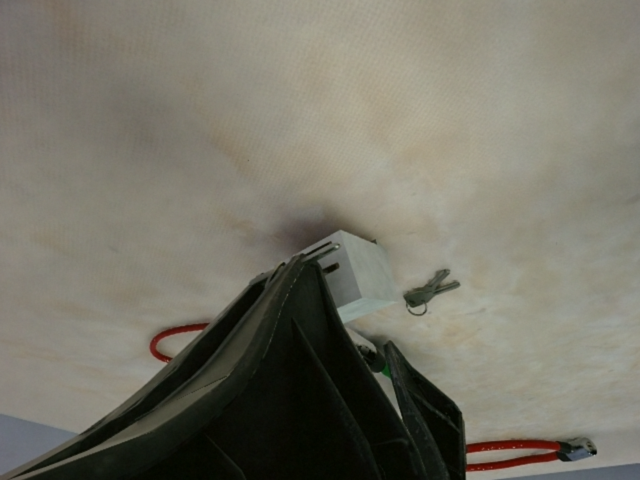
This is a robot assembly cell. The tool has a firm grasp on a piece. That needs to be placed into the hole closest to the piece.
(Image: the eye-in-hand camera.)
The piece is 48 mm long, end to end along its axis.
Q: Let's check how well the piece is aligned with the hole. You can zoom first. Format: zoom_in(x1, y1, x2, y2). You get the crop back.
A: zoom_in(230, 190, 380, 340)
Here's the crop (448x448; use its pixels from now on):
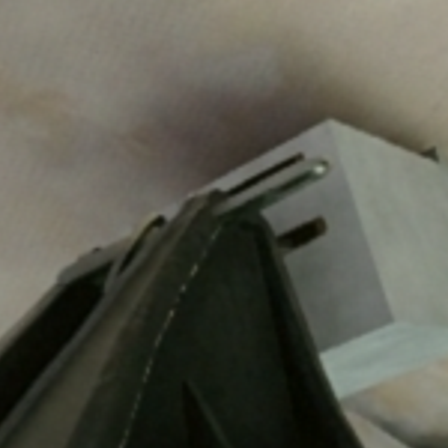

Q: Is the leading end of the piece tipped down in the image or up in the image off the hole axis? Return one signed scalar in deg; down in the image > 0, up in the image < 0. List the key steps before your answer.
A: Leading end at [284, 250]
30 mm back along its center line: [174, 249]
If it were straight, that would be at [166, 228]
The difference has a component of 19.5 px down in the image
At about 7.28 px/mm, that's 19.5 / 7.28 = 2.7 mm
Its tail end leans asin(2.7 / 30) = 5° that way, so its leading end points up in the image
Answer: -5

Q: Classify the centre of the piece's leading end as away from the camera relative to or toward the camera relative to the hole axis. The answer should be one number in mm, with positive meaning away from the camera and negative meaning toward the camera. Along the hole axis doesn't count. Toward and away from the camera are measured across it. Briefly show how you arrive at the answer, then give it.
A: Leading end at [284, 250], hole at [272, 249]
Gap along the axis ≈ 1.0 mm
Pushed straight in, it lands at [287, 251]
Its miss has a component of 15.2 px toward the camera
Scale that way ≈ 5.08 px/mm
Offset = 15.2 / 5.08 = 3.0 mm
Answer: -3.0

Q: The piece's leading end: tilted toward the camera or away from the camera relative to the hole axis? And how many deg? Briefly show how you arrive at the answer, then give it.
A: If it were straight, the piece would be seen about 34° from end-on
It's seen about 30° from end-on
Its tail end leans 34 - 30 = 4° toward the camera, so its leading end points away from the camera
Answer: 4° away
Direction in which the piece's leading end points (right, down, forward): [0.52, 0.09, 0.85]
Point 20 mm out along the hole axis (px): [198, 235]
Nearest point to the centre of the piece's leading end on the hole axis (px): [269, 248]
